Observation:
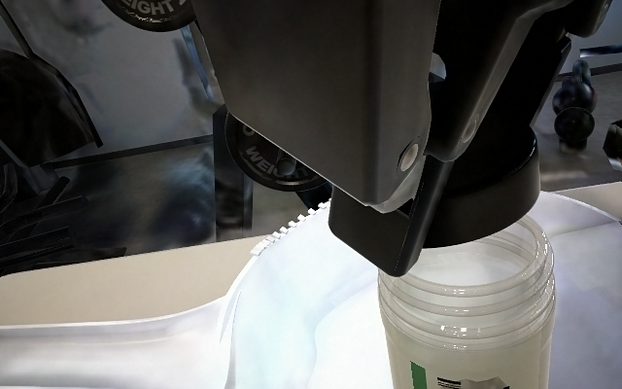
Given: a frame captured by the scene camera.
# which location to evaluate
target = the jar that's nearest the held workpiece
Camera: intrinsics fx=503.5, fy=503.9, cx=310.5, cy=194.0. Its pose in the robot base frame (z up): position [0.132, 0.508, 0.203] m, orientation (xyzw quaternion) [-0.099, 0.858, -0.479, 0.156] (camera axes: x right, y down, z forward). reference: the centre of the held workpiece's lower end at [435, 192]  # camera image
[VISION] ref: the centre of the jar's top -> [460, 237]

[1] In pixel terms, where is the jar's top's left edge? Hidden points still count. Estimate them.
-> [379, 239]
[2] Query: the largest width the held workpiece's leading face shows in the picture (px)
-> 201 px
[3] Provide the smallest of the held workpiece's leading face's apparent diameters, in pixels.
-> 96 px
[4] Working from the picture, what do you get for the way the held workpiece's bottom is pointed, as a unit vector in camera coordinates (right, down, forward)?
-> [0.25, 0.86, 0.45]
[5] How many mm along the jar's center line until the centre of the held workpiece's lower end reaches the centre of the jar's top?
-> 13.4 mm
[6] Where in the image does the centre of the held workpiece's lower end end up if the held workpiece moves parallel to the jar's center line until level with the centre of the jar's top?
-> [437, 234]
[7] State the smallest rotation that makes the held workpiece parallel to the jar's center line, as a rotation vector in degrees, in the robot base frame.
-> [-1, -5, 0]
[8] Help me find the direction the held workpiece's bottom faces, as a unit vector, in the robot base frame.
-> [-0.09, 0.01, -1.00]
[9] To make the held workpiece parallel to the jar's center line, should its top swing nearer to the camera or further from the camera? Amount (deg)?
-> nearer, 1°
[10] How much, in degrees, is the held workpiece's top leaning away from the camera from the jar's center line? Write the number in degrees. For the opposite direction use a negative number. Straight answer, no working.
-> 1
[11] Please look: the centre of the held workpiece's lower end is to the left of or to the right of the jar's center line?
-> left
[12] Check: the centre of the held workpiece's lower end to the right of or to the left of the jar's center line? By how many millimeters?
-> left, 5.9 mm
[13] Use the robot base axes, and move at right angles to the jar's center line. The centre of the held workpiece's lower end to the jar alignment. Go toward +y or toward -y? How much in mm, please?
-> +y, 1.0 mm
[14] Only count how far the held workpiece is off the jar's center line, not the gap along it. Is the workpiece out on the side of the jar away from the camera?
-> Yes
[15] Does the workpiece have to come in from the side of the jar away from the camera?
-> Yes
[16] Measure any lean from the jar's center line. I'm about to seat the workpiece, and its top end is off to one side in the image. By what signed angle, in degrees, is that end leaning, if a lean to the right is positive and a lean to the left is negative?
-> -5°
